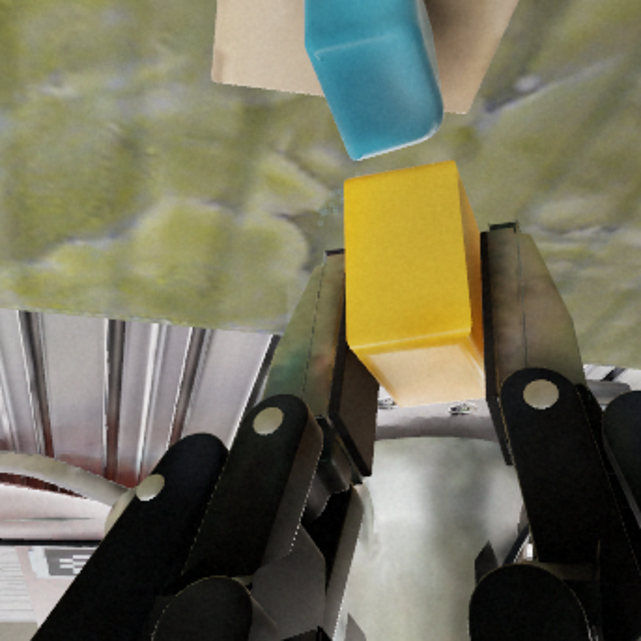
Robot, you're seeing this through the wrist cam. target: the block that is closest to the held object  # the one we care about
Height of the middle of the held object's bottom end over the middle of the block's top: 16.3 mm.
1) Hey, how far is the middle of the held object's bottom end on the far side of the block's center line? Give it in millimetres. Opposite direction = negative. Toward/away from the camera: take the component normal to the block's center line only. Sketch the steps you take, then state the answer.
Leading end at (418, 212), block at (381, 103)
Gap along the axis ≈ 16.3 mm
Pushed straight on, it lands at (410, 146)
Its miss has a component of 45.7 px farther from the camera
Scale that way ≈ 3.73 px/mm
Offset = 45.7 / 3.73 = 12.3 mm
Answer: 12.3
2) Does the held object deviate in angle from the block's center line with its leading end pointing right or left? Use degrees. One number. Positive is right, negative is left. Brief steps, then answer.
Leading end at (418, 212)
30 mm back along its center line: (429, 370)
If it were straight, that would be at (435, 360)
The difference has a component of 6.7 px left
At about 6.17 px/mm, that's 6.7 / 6.17 = 1.1 mm
Its tail end leans asin(1.1 / 30) = 2° that way, so its leading end points right
Answer: 2
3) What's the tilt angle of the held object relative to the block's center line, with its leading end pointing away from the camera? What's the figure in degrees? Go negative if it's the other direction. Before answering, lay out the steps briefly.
If it were straight, the held object would be seen about 53° from end-on
It's seen about 60° from end-on
Its tail end leans 60 - 53 = 7° farther from the camera, so its leading end points closer to the camera
Answer: -7
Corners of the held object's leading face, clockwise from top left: (339, 175), (453, 153), (485, 244), (390, 259)
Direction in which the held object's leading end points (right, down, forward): [-0.03, -0.89, 0.46]
